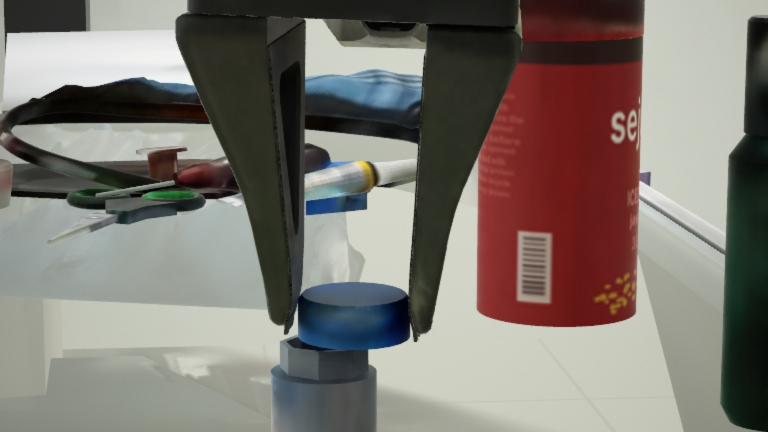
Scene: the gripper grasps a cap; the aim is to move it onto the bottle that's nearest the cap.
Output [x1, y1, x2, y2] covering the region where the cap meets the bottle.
[190, 182, 440, 432]
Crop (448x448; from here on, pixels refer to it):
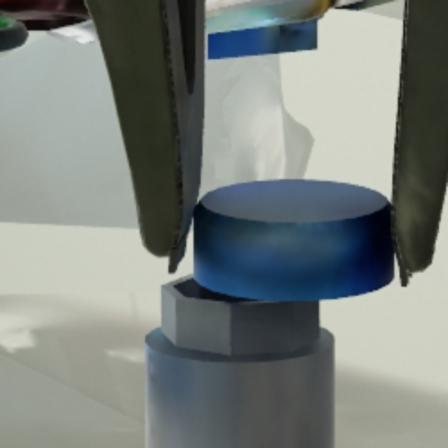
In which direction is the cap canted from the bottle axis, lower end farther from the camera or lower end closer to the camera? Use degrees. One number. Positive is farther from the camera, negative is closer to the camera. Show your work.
If it were straight, the cap would be seen about 77° from end-on
It's seen about 75° from end-on
Its upper end leans 77 - 75 = 2° closer to the camera, so its lower end points farther from the camera
Final answer: 2
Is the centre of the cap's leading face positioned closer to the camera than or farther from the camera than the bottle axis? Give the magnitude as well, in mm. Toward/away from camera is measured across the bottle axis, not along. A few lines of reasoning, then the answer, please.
Lower end at (293, 274), bottle at (239, 286)
Gap along the axis ≈ 3.1 mm
Pushed straight on, it lands at (293, 298)
Its miss has a component of 12.2 px closer to the camera
Scale that way ≈ 1.82 px/mm
Offset = 12.2 / 1.82 = 6.7 mm
Final answer: 6.7 mm closer
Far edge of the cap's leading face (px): (293, 250)
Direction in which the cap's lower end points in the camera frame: [-0.01, 0.98, 0.19]
